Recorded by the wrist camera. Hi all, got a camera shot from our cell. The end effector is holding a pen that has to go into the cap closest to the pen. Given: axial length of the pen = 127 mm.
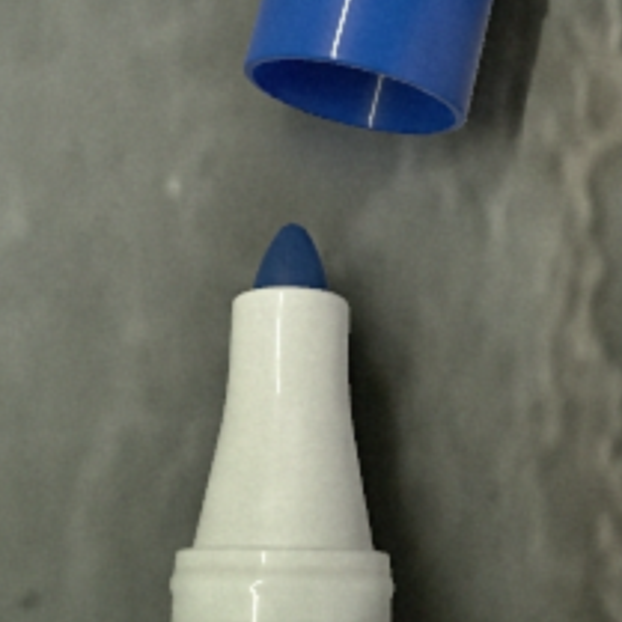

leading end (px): [293, 224]
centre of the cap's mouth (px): [353, 98]
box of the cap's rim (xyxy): [258, 61, 451, 131]
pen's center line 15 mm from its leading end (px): [285, 474]
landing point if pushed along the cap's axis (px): [325, 92]
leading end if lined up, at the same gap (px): [321, 230]

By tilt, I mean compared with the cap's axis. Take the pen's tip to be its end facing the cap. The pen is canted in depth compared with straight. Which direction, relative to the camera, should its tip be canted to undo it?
Toward the camera

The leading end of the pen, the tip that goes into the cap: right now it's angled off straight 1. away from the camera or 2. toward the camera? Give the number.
1

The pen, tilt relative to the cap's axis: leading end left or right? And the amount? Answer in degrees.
left, 12 deg

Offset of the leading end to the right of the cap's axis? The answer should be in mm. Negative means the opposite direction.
-1.8

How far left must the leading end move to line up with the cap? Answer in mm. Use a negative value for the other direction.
-1.8
